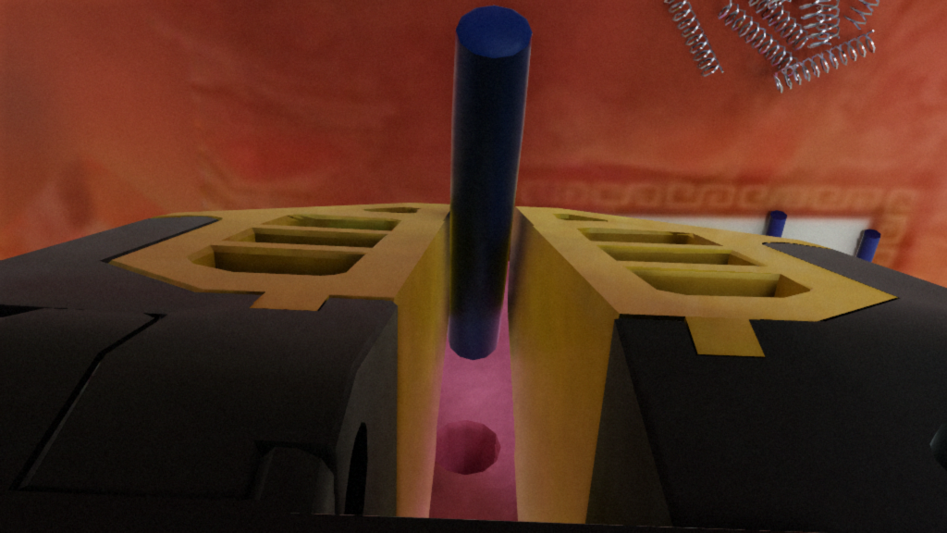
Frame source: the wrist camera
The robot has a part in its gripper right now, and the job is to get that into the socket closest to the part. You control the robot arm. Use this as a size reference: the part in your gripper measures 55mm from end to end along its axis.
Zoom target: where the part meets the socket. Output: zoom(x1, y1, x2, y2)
zoom(280, 110, 700, 530)
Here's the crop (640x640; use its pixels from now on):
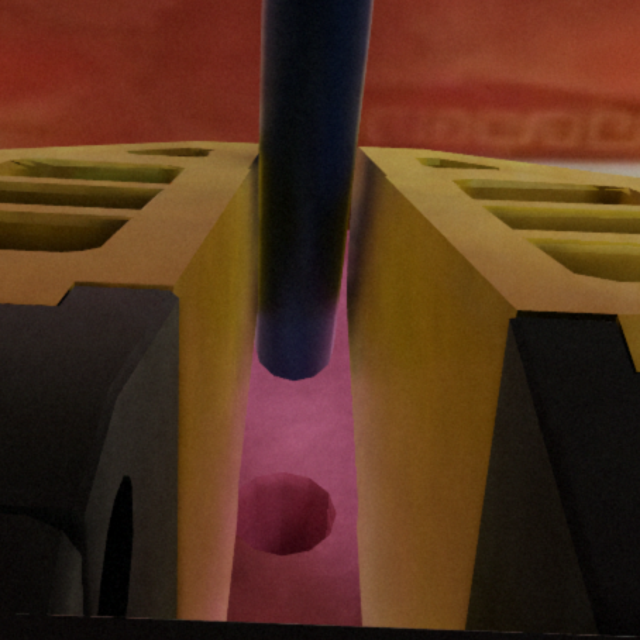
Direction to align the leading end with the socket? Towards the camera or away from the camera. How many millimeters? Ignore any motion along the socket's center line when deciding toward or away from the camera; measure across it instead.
0 mm
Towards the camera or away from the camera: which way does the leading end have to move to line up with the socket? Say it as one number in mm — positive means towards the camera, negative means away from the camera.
0
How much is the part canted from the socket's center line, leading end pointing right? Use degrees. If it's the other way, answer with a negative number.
-1
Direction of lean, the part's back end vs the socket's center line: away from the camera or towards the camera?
towards
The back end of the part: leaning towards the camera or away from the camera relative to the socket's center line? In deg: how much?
towards, 18°
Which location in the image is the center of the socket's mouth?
[282, 512]
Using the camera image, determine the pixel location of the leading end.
[294, 348]
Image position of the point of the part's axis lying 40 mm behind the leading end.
[314, 50]
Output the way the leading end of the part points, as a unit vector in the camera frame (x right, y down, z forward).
[-0.03, 0.55, 0.83]
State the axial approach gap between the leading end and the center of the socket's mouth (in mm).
23 mm
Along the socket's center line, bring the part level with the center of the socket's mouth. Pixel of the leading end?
[287, 514]
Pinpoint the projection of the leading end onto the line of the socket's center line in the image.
[289, 346]
